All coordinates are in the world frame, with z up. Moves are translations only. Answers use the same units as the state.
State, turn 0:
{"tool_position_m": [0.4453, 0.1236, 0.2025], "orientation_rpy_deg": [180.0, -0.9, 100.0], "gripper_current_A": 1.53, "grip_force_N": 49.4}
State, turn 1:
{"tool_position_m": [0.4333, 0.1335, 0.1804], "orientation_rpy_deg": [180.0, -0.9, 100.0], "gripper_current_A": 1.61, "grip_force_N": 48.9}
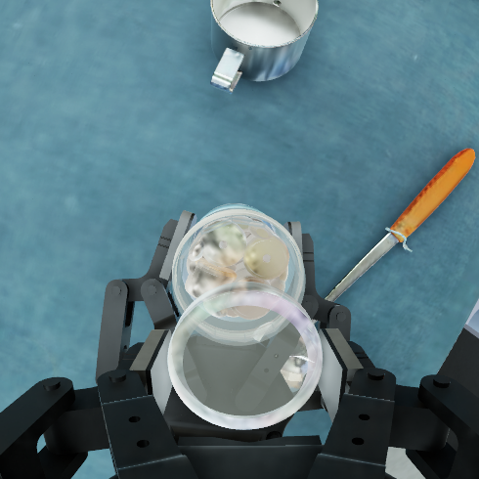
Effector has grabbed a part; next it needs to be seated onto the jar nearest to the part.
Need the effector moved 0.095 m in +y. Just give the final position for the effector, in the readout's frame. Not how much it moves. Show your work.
Now at [0.4333, 0.1335, 0.1804]
Move by [0.0000, 0.0950, 0.0000]
x: 0.4333 + 0.0000 = 0.4333
y: 0.1335 + 0.0950 = 0.2285
z: 0.1804 + 0.0000 = 0.1804
Answer: [0.4333, 0.2285, 0.1804]
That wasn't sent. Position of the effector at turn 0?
[0.4453, 0.1236, 0.2025]
